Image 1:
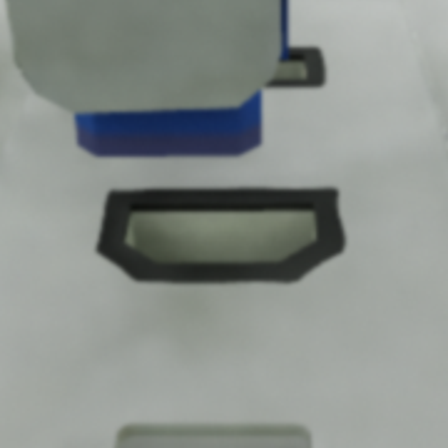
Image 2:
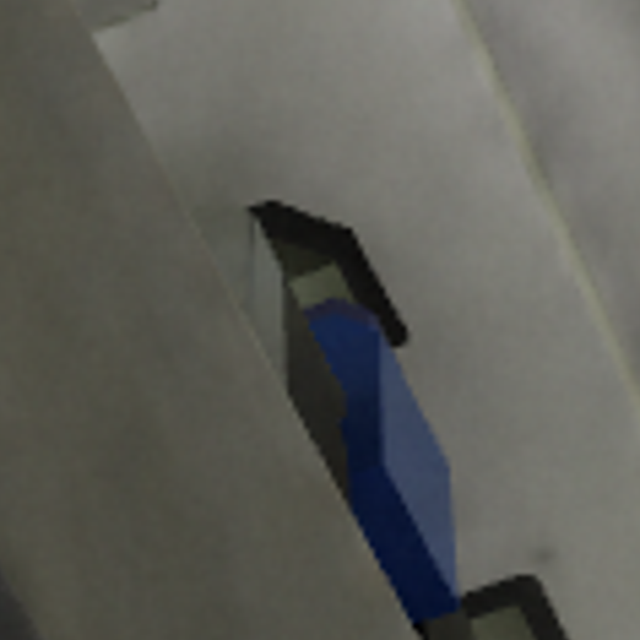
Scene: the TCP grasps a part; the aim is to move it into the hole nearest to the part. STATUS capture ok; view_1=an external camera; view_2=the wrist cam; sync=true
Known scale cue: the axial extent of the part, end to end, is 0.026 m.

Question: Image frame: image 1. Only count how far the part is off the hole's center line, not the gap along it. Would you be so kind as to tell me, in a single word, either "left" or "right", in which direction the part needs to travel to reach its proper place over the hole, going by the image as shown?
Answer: right
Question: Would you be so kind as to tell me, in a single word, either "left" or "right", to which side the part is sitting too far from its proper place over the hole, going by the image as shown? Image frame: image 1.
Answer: left
